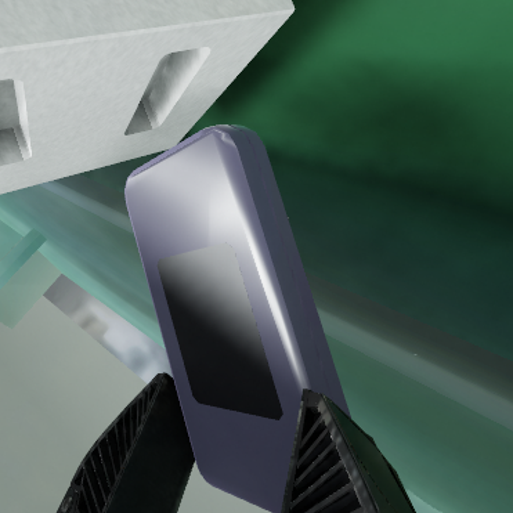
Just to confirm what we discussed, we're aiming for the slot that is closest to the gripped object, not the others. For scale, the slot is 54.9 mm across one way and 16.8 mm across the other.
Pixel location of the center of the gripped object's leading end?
(178, 150)
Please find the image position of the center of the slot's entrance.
(160, 99)
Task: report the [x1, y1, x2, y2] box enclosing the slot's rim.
[122, 45, 215, 136]
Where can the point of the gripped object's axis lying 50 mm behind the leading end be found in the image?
(222, 299)
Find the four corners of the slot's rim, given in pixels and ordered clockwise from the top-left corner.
(162, 53), (215, 45), (159, 127), (122, 136)
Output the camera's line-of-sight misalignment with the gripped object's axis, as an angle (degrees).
76 degrees
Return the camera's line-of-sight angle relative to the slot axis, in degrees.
68 degrees
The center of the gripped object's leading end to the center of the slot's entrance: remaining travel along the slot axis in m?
0.0200 m
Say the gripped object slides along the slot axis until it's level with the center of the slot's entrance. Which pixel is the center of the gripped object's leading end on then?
(157, 95)
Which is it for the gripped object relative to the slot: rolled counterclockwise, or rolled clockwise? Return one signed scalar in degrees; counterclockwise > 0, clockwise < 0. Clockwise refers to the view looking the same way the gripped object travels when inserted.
-21
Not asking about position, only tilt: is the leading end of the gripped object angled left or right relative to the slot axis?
right
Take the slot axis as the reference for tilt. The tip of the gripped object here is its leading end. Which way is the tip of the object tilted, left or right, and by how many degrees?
Right, 5 degrees
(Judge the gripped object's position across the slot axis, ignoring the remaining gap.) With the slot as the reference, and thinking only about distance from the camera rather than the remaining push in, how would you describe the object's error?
Closer to the camera than the target
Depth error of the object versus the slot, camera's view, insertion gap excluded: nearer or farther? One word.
nearer
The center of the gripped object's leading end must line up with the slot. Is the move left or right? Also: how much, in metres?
right, 0.0004 m
